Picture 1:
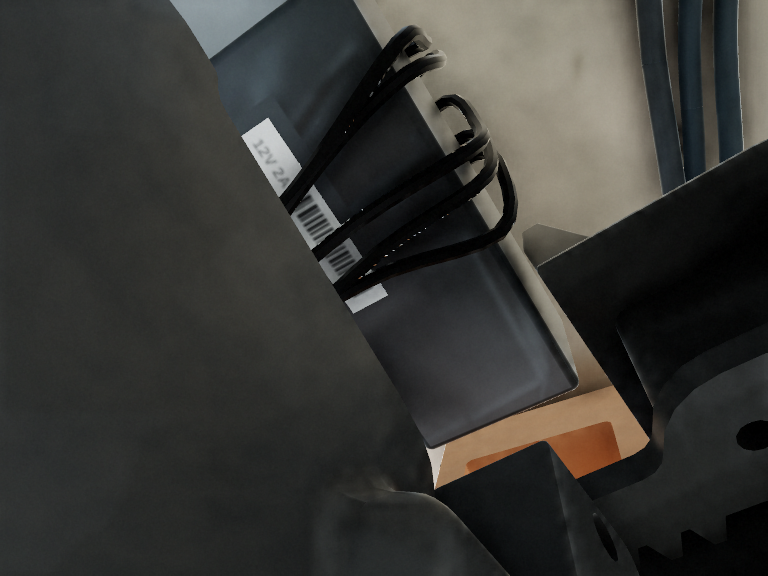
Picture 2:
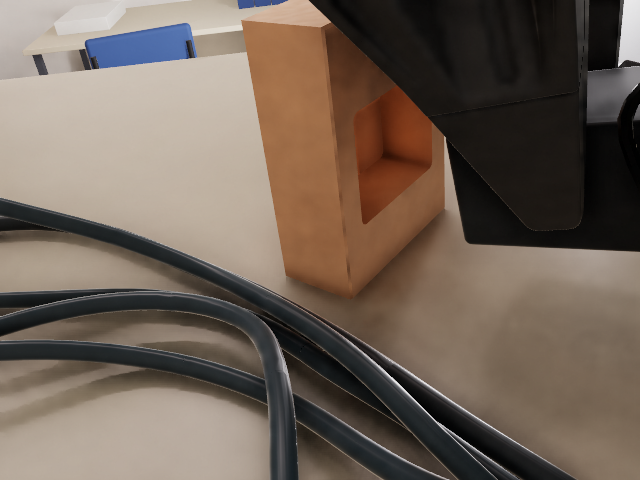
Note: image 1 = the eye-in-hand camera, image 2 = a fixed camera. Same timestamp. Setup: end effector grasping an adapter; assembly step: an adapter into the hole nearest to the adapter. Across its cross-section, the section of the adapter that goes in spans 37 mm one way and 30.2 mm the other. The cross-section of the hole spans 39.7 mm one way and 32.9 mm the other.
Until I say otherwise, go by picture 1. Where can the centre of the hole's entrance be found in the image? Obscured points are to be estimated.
[536, 474]

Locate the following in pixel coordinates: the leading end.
[499, 385]

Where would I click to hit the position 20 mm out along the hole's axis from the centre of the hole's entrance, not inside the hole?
[505, 401]

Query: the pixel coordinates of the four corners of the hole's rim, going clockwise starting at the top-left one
[466, 461], [610, 419], [630, 492], [453, 536]

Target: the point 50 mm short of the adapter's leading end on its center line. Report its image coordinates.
[385, 207]

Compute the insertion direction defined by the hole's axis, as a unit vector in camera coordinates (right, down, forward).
[0.41, 0.90, 0.15]

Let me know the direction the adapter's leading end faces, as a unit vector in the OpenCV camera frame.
[0.54, 0.79, 0.29]

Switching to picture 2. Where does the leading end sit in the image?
[478, 160]

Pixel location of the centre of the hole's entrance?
[397, 143]

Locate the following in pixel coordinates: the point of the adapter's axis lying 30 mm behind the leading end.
[602, 156]

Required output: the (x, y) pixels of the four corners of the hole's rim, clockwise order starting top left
[352, 114], [430, 63], [432, 166], [362, 227]

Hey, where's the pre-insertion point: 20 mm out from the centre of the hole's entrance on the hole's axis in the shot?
[463, 156]

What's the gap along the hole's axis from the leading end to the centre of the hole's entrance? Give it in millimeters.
24 mm

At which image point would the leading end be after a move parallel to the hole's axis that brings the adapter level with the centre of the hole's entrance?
[396, 144]

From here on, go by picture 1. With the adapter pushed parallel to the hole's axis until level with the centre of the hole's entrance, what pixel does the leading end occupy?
[537, 474]

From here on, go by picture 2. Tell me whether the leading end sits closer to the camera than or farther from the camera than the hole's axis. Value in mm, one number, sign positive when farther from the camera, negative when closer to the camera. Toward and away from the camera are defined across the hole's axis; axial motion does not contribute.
0

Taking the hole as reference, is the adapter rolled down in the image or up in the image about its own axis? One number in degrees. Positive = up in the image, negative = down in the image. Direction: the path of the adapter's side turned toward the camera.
0

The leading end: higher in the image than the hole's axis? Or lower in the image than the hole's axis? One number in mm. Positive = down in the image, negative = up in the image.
0

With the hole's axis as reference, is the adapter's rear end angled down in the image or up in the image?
Up

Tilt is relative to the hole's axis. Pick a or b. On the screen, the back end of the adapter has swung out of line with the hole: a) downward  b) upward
b

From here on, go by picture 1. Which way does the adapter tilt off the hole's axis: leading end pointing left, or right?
Right

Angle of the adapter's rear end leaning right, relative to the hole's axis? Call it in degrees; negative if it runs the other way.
-8
